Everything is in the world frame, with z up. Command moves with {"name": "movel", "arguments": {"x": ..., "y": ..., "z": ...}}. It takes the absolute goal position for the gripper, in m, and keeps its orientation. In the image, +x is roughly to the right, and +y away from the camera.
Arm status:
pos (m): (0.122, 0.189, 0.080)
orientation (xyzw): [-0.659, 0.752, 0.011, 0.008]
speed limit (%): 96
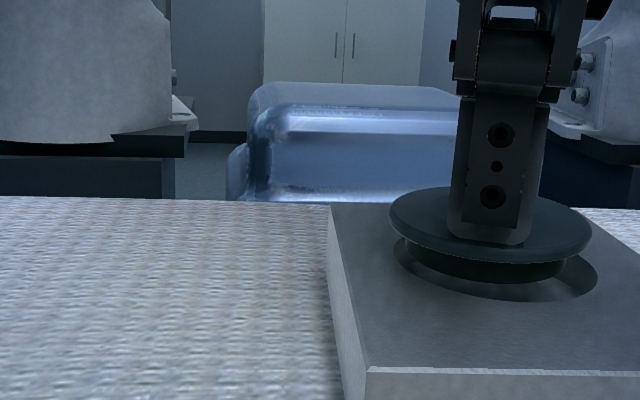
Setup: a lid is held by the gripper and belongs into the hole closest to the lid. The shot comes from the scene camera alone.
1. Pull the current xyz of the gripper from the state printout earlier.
(0.122, 0.189, 0.080)

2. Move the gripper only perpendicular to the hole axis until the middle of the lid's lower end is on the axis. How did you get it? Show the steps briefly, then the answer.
Now at (0.122, 0.189, 0.080)
Move by (0.003, 0.002, 0.000)
x: 0.122 + 0.003 = 0.125
y: 0.189 + 0.002 = 0.191
z: 0.080 + 0.000 = 0.080
So: {"name": "movel", "arguments": {"x": 0.125, "y": 0.191, "z": 0.080}}
